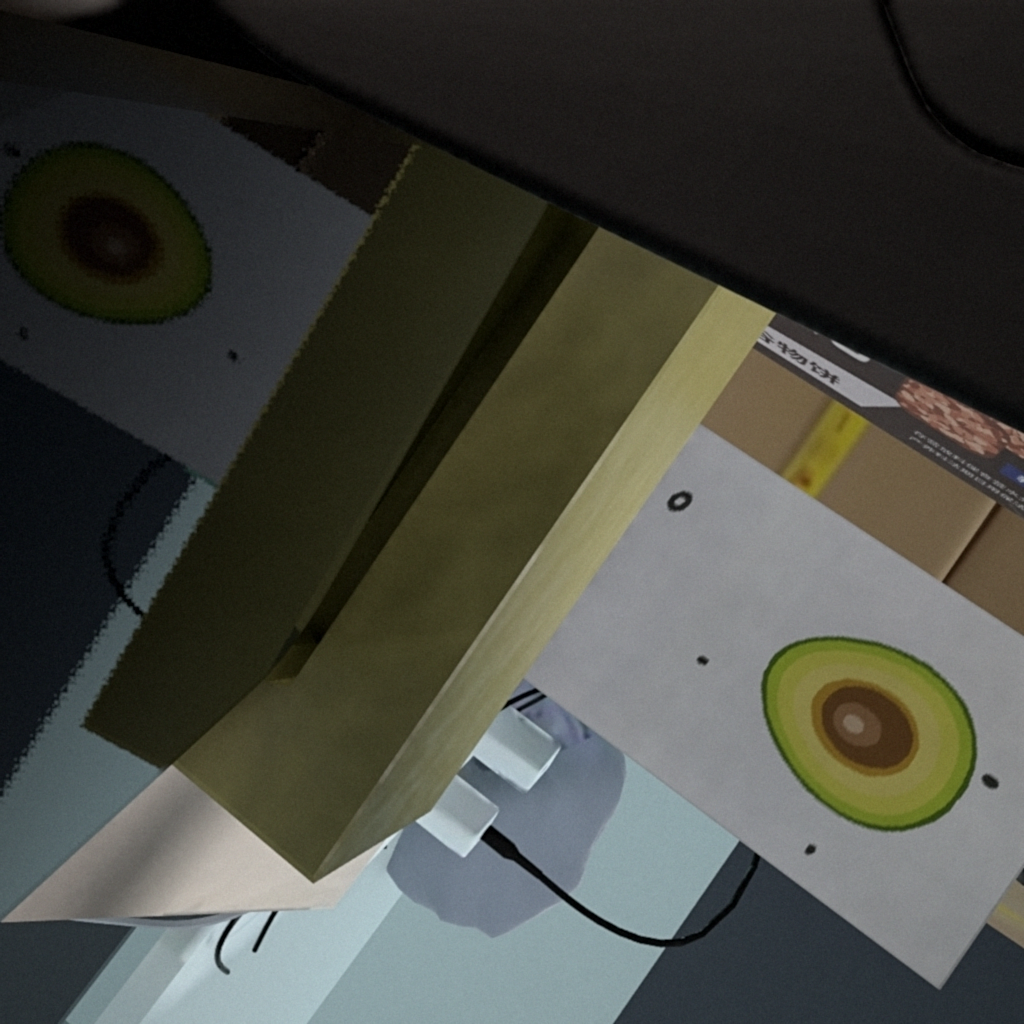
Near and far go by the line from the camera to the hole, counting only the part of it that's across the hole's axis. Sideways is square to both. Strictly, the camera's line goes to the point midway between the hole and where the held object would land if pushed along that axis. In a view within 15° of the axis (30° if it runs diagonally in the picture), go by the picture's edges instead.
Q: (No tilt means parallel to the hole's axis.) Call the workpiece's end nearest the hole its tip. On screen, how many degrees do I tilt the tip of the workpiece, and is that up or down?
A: 16°, down

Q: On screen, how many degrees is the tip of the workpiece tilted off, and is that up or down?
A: 16°, up

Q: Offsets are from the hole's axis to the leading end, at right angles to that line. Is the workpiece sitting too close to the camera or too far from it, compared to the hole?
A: Too close

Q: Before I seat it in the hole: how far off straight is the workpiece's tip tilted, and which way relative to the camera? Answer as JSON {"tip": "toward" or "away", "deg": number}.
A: {"tip": "away", "deg": 8}
